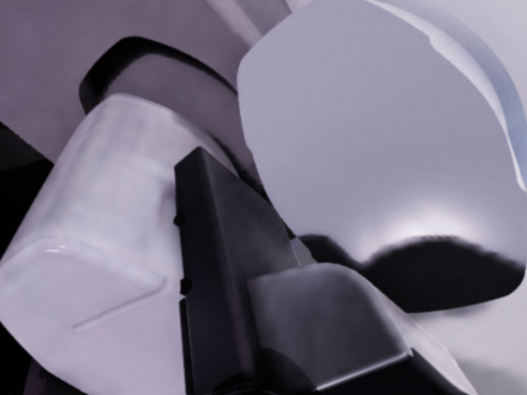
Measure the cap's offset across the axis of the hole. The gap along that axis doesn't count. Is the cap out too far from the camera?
Yes
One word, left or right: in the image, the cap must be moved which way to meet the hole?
right
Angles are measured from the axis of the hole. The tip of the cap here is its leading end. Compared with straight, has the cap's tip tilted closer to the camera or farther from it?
Farther from the camera.
